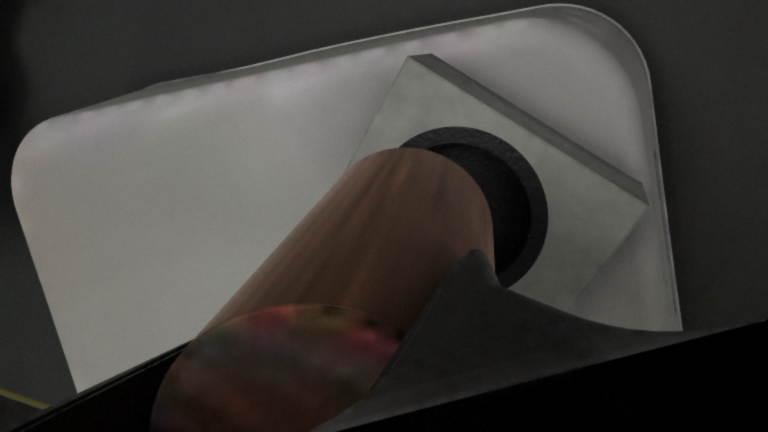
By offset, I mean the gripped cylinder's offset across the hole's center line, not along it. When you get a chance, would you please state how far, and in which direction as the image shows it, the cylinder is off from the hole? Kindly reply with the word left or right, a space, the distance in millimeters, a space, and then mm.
left 5.7 mm
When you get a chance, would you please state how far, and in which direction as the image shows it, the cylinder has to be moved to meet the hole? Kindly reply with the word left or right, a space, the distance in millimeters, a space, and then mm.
right 5.7 mm
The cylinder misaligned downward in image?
No
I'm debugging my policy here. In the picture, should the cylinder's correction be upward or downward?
Downward
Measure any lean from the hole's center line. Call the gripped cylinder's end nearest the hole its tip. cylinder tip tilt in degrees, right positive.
-8.9
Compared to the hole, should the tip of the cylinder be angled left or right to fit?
Right.
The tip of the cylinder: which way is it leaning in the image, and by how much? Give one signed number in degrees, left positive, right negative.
8.9°
